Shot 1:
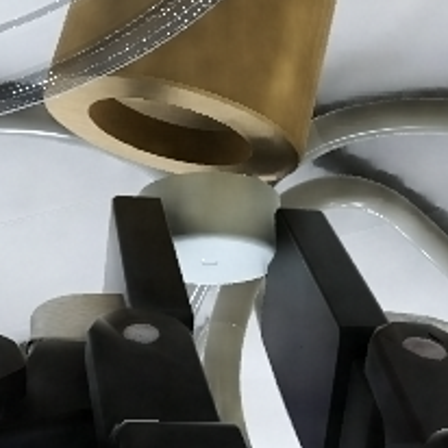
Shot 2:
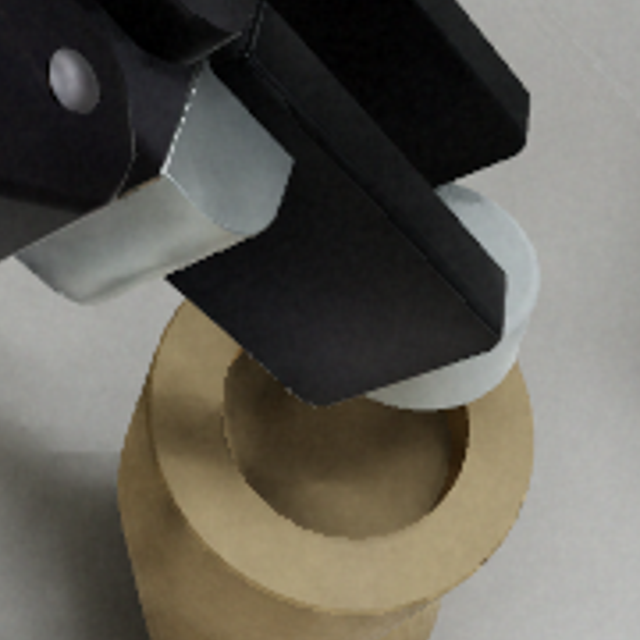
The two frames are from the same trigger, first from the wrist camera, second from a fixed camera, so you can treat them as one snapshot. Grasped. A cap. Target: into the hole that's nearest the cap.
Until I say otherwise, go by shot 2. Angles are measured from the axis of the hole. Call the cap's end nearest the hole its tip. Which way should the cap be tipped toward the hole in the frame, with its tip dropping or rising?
rising
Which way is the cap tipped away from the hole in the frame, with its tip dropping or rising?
dropping
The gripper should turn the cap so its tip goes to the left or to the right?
So the tip goes to the left.
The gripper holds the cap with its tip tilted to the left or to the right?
The tip is tilted to the right.
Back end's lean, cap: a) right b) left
b
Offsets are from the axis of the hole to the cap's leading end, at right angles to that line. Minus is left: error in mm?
4.4 mm
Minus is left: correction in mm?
-4.4 mm
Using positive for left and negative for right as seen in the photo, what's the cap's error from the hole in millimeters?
-4.4 mm
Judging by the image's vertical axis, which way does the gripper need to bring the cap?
Down
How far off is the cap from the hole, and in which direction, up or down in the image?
8.0 mm up
